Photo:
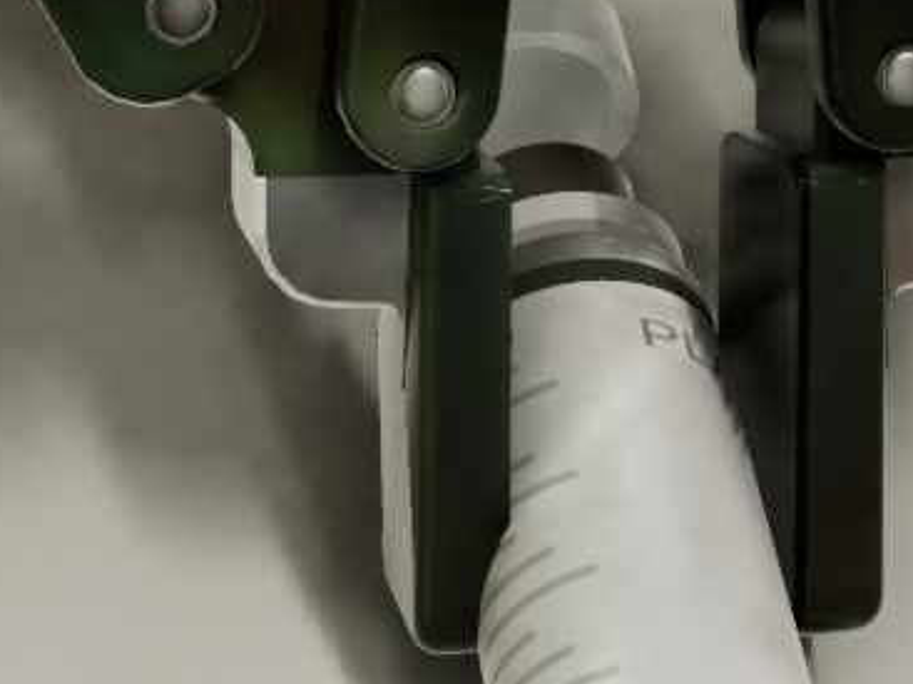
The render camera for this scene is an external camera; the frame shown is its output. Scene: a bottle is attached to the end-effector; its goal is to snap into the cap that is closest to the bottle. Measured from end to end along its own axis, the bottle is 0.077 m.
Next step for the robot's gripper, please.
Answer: It's lined up and straight, so push it straight in.
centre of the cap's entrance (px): [519, 120]
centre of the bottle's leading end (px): [539, 206]
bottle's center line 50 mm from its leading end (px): [642, 670]
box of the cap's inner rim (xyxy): [421, 47, 617, 189]
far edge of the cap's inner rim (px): [534, 186]
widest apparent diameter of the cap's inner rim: 197 px
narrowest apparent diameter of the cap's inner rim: 138 px
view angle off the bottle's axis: 46°
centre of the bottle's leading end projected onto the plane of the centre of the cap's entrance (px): [520, 120]
